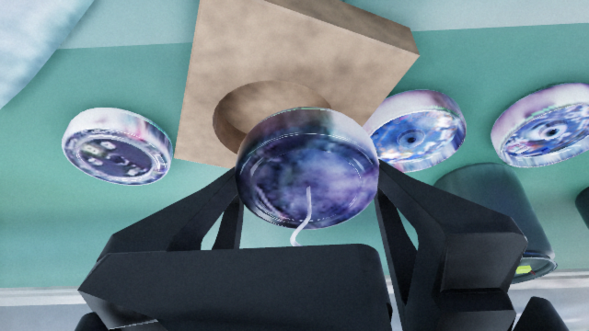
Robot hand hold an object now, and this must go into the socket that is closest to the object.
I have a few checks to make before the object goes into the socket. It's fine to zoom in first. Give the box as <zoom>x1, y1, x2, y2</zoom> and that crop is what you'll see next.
<zoom>150, 0, 450, 300</zoom>
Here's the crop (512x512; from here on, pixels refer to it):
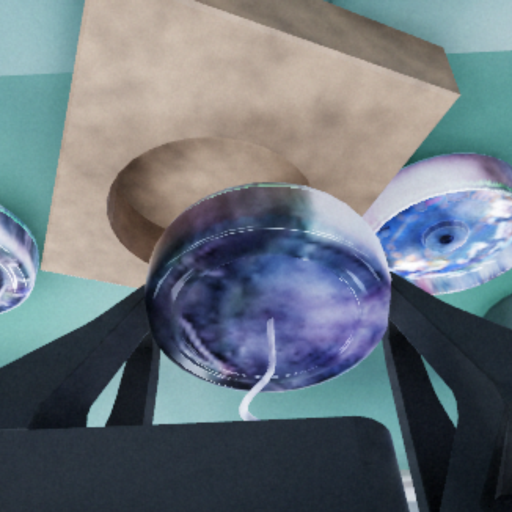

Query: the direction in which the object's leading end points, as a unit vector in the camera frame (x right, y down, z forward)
[0.00, -0.69, 0.73]

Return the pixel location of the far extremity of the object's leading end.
(264, 348)

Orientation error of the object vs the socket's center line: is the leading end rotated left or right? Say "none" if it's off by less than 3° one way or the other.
none

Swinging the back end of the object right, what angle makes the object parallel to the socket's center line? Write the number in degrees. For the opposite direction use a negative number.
+1

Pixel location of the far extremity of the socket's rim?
(216, 279)

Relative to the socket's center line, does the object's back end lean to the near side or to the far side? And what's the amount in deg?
11° to the near side

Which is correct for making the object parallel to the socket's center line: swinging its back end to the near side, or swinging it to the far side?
far side

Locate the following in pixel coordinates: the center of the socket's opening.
(212, 218)

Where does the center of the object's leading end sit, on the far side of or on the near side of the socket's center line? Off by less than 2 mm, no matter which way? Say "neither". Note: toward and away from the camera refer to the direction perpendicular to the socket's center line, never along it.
near side

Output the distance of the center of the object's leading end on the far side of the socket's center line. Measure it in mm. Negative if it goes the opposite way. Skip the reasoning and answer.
-12

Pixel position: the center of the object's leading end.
(266, 275)

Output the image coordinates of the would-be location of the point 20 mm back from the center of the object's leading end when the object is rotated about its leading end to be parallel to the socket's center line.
(269, 339)

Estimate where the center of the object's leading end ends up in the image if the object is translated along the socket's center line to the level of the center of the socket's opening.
(262, 192)

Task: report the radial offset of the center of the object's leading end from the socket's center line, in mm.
20
